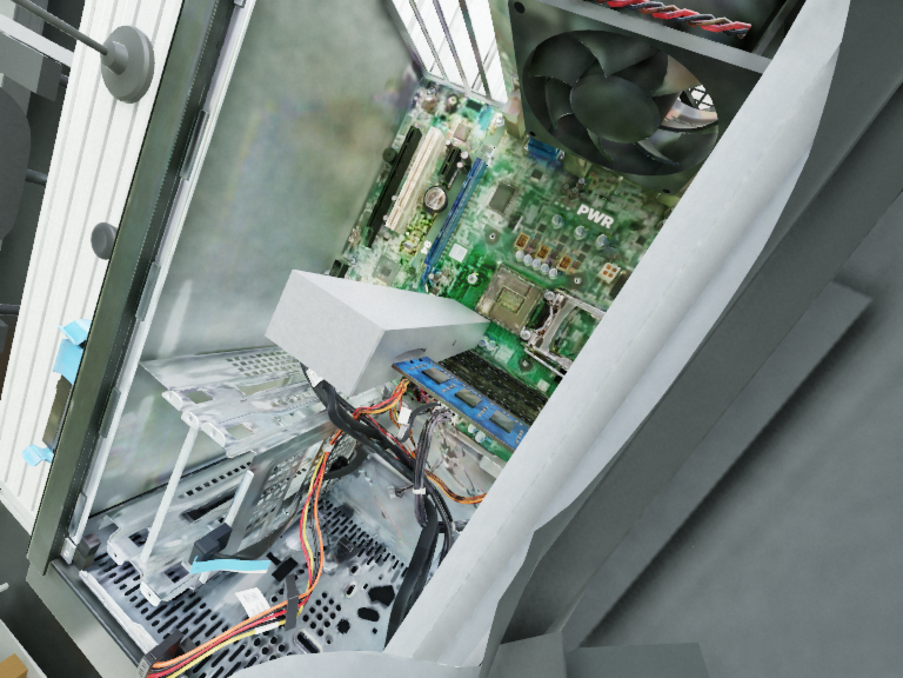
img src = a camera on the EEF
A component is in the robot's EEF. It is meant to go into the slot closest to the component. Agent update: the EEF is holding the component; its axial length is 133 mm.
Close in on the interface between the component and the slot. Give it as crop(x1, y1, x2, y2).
crop(330, 290, 570, 530)
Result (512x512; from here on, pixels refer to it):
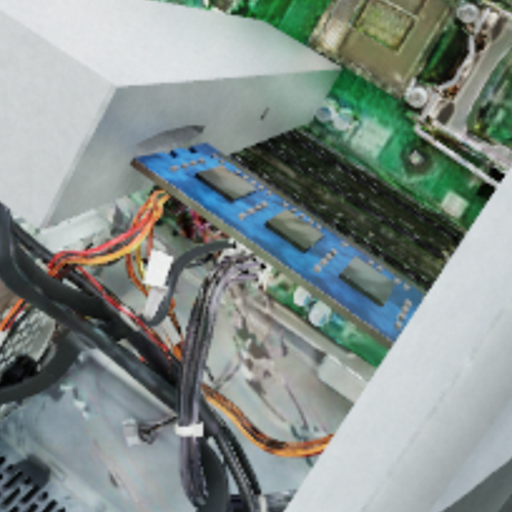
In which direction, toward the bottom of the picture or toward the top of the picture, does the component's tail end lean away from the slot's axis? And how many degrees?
1° down
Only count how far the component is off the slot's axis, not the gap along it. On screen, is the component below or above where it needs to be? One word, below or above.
below
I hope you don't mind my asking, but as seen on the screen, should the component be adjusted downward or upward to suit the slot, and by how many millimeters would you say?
Upward, 2.1 mm
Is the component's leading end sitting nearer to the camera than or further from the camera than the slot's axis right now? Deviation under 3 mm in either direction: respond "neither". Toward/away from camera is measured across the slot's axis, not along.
neither
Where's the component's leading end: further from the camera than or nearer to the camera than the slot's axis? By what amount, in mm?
0.1 mm nearer
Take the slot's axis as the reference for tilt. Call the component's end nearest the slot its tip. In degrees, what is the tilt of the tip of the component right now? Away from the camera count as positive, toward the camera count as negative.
+3°
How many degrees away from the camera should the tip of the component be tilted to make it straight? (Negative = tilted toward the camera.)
-3°
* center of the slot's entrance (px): (172, 138)
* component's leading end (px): (172, 152)
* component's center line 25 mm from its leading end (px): (281, 228)
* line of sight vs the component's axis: 70°
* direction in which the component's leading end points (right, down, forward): [-0.81, -0.52, 0.27]
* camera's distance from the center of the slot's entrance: 13.0 cm
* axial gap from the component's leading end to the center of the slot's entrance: 1.5 mm
